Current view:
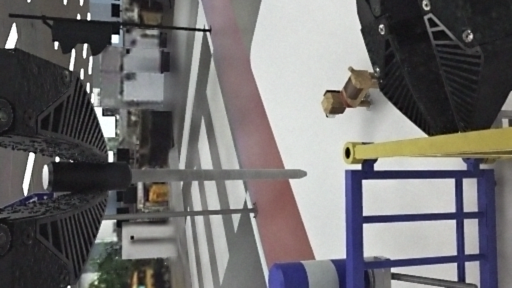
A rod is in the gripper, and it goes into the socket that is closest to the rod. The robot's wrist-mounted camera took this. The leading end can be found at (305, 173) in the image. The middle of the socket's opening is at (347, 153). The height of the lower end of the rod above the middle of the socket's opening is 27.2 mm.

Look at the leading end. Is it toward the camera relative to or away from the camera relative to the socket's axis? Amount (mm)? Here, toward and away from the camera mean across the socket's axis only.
away, 2.3 mm
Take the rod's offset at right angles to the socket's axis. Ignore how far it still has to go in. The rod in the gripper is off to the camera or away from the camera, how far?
Away from the camera, 2.3 mm.
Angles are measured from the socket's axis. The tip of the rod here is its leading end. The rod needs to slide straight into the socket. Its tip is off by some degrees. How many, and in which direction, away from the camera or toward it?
20 degrees, away from the camera.
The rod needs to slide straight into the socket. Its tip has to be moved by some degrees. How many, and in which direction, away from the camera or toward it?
20 degrees, toward the camera.
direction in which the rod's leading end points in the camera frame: [0.80, 0.03, 0.60]
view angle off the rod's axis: 47 degrees
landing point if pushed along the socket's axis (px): (346, 173)
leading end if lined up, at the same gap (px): (306, 152)
